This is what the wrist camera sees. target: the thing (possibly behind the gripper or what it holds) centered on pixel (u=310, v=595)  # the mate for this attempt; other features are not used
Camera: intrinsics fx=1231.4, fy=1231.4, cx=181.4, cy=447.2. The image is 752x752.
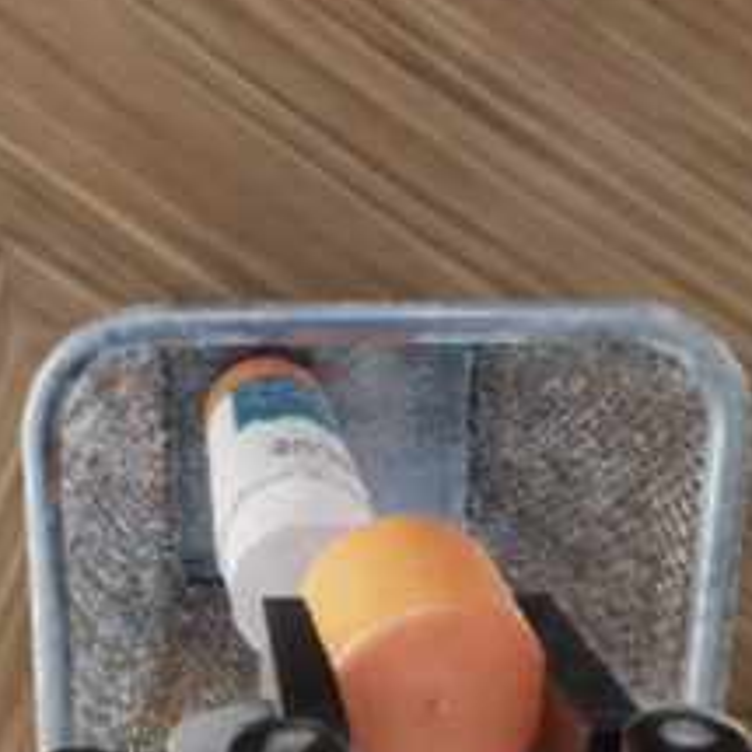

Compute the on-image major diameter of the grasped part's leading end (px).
206
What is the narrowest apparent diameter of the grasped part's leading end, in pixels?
179
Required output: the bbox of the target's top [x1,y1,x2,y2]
[231, 519, 391, 666]
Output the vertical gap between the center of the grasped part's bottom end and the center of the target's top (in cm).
1.5
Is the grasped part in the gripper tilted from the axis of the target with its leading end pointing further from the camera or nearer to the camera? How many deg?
4° nearer
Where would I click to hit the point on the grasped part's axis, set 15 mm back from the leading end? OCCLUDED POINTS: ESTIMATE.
[421, 664]
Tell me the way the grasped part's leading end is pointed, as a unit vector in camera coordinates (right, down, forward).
[-0.03, -0.35, 0.94]
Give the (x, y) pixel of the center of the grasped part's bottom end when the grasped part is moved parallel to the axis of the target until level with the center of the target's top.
[381, 565]
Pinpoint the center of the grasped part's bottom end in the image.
[398, 607]
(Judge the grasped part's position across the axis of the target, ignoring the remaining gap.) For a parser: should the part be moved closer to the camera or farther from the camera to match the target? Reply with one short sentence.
It should be moved farther from the camera.
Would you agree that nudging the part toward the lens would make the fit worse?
Yes
